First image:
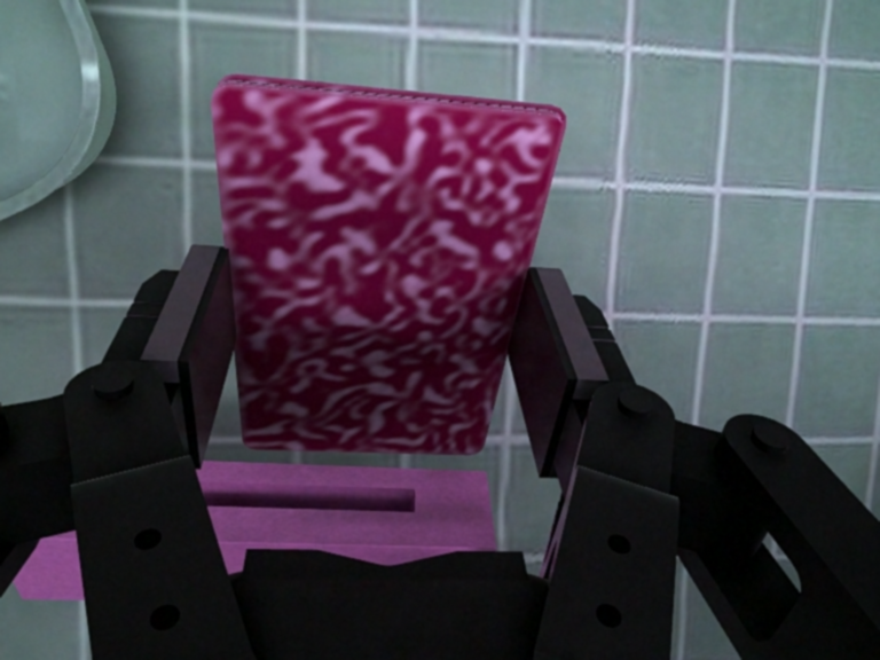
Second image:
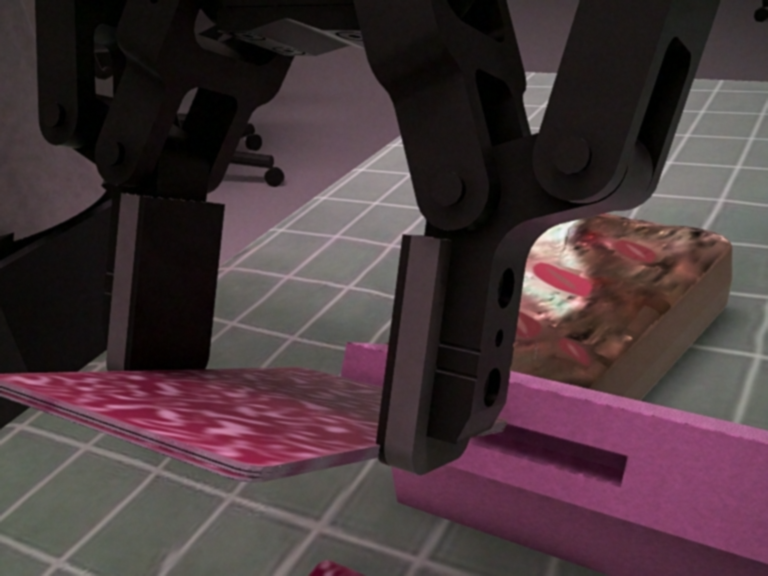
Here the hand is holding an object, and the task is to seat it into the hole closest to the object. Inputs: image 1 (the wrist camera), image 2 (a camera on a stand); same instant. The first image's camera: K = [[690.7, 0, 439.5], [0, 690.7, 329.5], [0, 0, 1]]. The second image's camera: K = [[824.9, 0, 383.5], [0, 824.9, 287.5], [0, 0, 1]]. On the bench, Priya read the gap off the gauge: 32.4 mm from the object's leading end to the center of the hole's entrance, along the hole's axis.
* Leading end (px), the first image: (365,450)
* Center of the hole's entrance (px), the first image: (303,496)
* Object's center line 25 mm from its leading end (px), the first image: (371,376)
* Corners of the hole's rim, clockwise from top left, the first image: (189,481), (415,488), (415,512), (182,505)
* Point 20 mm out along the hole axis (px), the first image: (303,451)
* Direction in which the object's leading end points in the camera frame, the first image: [-0.13, 0.75, 0.64]
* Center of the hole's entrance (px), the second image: (504,438)
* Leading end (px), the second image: (398,396)
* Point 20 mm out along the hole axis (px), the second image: (472,444)
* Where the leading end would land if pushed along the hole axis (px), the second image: (457,392)
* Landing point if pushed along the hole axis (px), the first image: (357,524)
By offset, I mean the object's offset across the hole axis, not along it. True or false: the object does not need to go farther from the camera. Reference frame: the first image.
False
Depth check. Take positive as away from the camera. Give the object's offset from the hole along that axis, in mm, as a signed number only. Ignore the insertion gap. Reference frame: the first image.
-8.6
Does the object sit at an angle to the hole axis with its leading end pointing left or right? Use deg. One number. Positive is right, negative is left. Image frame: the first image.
1
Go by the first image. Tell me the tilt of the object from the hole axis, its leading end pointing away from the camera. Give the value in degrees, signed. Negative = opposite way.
-1
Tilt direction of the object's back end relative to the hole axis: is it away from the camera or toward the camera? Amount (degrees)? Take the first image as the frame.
Away, 1 degree
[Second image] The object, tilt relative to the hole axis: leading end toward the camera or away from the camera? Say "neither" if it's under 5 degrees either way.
neither
